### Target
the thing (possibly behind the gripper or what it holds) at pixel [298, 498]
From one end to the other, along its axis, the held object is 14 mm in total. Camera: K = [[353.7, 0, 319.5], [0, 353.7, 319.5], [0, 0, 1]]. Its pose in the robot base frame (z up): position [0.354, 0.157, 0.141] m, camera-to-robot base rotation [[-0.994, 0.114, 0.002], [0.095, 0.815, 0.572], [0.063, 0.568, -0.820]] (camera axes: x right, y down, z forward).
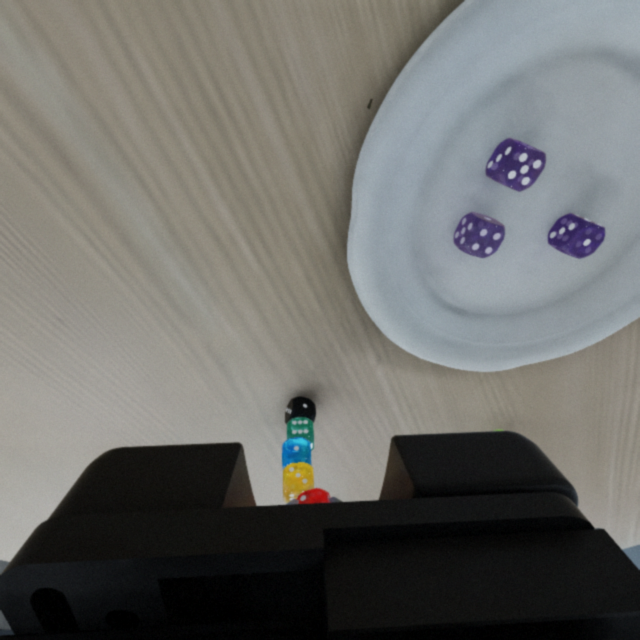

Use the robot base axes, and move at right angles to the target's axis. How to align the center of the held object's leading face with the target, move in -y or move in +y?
+y

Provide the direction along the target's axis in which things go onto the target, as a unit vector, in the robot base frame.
[0.00, 0.00, -1.00]

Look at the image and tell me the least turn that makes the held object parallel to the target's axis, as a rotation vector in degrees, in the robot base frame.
[-12, 0, 0]

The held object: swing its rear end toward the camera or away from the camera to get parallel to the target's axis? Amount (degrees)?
Away, 12°

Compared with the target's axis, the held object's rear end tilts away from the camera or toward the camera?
Toward

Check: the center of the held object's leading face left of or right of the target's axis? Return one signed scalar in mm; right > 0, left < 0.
7.0

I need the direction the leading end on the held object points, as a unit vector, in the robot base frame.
[0.01, 0.22, -0.98]

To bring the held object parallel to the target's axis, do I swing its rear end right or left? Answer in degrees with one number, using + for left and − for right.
-1

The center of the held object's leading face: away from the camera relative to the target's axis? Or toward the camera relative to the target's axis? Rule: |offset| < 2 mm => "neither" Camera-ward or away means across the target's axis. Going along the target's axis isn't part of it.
Toward
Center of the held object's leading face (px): (314, 499)
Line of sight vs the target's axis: 61°
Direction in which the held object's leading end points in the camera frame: [-0.05, -0.38, 0.92]
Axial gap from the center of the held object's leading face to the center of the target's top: 4.1 mm
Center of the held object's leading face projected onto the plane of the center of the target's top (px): (314, 490)
